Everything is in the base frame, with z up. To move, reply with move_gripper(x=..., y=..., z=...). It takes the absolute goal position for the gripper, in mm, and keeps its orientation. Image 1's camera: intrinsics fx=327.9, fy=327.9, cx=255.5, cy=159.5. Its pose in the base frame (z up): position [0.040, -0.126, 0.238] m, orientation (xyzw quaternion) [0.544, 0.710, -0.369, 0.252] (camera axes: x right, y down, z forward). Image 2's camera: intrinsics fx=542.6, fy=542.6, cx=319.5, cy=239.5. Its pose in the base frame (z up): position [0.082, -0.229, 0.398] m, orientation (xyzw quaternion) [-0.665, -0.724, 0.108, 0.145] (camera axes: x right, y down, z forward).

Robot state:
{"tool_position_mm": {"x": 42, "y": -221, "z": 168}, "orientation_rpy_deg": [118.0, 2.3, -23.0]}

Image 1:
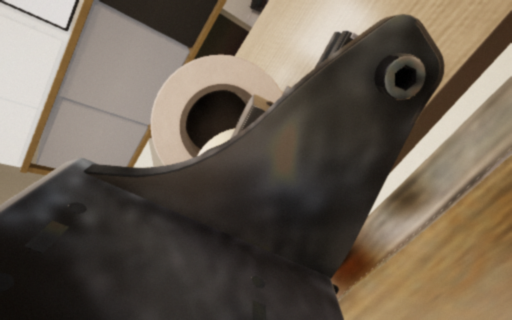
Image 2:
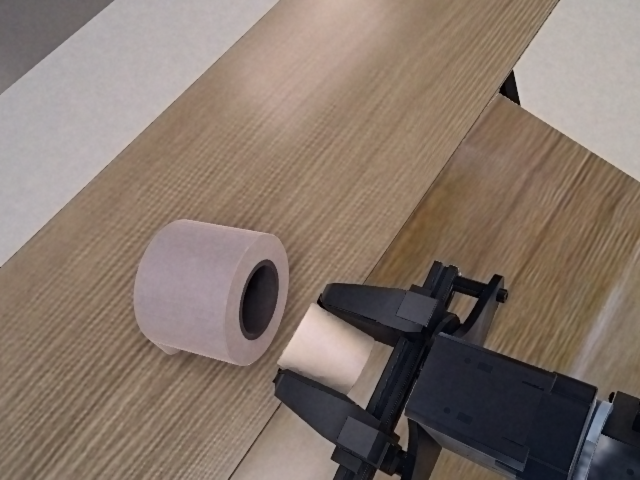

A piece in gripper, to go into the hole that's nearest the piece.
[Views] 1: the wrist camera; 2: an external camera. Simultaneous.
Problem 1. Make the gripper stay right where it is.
move_gripper(x=42, y=-221, z=168)
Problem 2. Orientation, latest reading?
[118.0, 2.3, -23.0]
